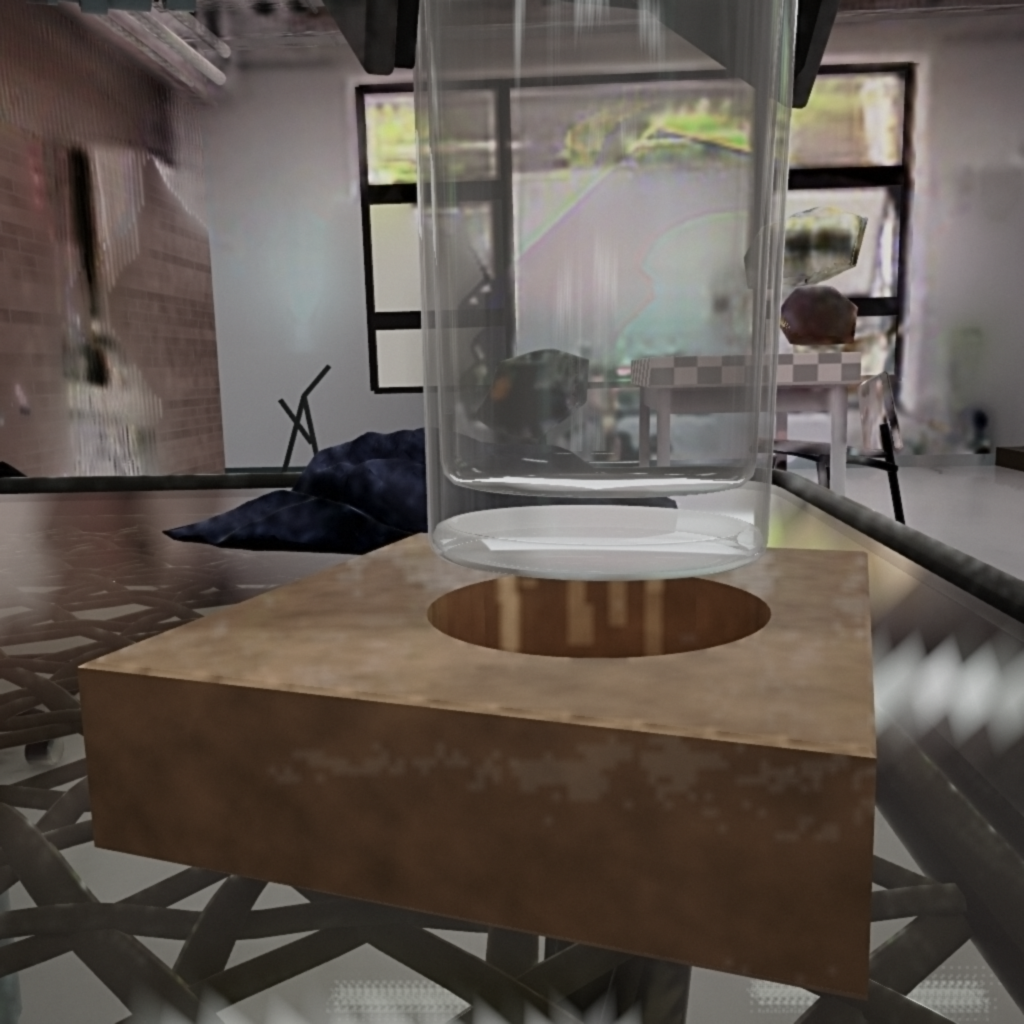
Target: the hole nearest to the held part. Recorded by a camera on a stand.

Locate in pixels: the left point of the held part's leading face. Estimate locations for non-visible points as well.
[433, 550]
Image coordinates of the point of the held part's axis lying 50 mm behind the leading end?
[598, 228]
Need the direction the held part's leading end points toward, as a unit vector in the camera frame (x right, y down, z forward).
[0.00, 0.99, 0.12]
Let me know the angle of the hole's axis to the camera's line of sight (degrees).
75 deg
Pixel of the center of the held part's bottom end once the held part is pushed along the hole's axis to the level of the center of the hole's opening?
[595, 606]
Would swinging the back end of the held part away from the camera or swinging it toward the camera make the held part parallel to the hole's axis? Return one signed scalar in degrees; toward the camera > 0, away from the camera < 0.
2
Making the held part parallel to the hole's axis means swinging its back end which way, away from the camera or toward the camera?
toward
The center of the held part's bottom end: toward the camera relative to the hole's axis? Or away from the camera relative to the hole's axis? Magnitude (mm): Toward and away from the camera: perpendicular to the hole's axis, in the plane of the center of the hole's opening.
toward, 0.1 mm
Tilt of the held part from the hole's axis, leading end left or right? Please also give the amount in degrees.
left, 1 deg
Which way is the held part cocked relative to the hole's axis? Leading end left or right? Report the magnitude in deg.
left, 1 deg
